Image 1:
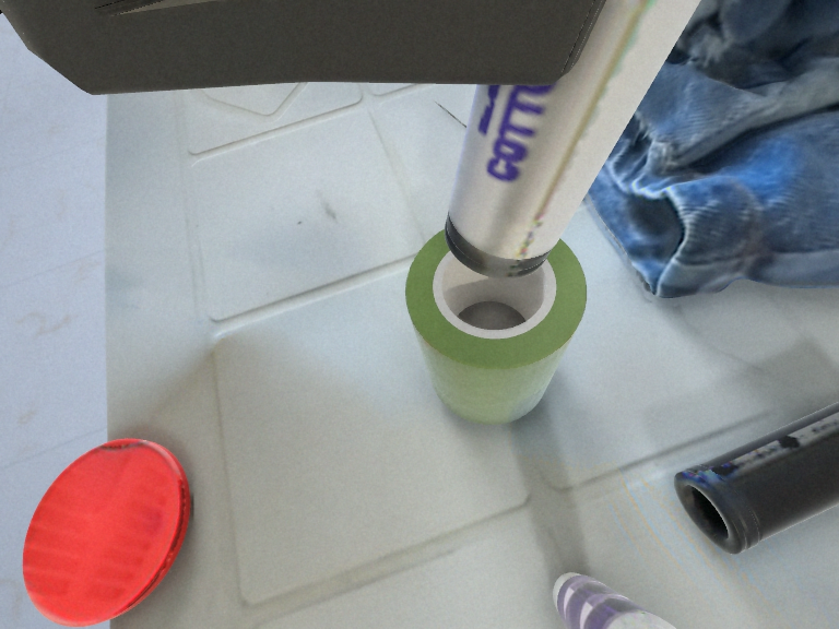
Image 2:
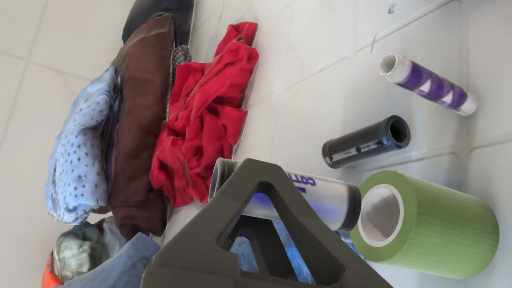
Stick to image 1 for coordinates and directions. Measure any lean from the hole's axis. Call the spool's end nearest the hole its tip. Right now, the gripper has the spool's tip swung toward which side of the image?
Left
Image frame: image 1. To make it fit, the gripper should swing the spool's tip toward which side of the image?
Right
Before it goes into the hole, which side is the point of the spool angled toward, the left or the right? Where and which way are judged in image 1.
It's angled toward the left.
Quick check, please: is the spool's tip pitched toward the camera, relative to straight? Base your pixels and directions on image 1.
Yes
